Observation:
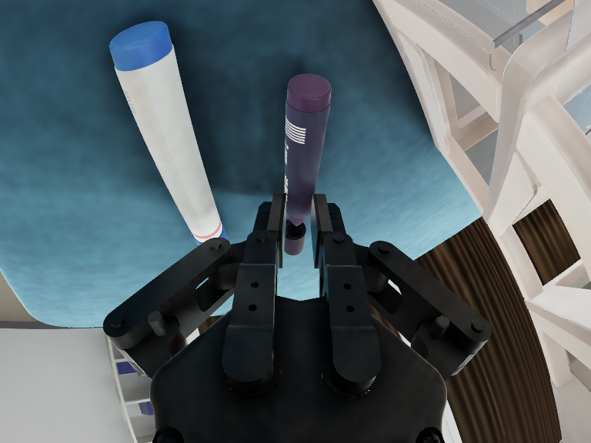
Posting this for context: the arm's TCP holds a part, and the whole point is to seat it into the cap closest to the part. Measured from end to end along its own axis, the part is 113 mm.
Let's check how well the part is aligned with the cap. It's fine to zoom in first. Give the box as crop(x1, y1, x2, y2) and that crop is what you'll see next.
crop(240, 180, 340, 280)
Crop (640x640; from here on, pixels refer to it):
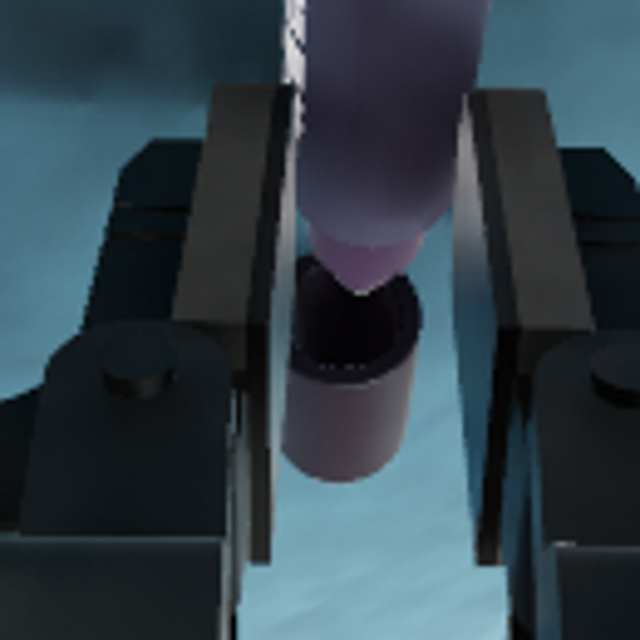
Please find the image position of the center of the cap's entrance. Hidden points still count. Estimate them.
(343, 314)
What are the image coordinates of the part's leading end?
(359, 288)
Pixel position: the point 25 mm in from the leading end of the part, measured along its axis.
(370, 173)
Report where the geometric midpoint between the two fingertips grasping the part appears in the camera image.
(375, 223)
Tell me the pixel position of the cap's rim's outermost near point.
(340, 366)
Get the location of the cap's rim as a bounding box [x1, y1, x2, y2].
[287, 264, 400, 366]
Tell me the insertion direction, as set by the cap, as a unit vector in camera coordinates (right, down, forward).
[-0.02, 0.46, 0.89]
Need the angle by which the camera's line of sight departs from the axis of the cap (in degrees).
26
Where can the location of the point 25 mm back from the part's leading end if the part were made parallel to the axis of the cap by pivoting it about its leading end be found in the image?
(366, 170)
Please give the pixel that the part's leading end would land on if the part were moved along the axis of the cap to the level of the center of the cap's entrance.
(357, 318)
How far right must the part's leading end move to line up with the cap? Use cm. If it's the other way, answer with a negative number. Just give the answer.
-0.16
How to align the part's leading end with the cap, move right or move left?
Left
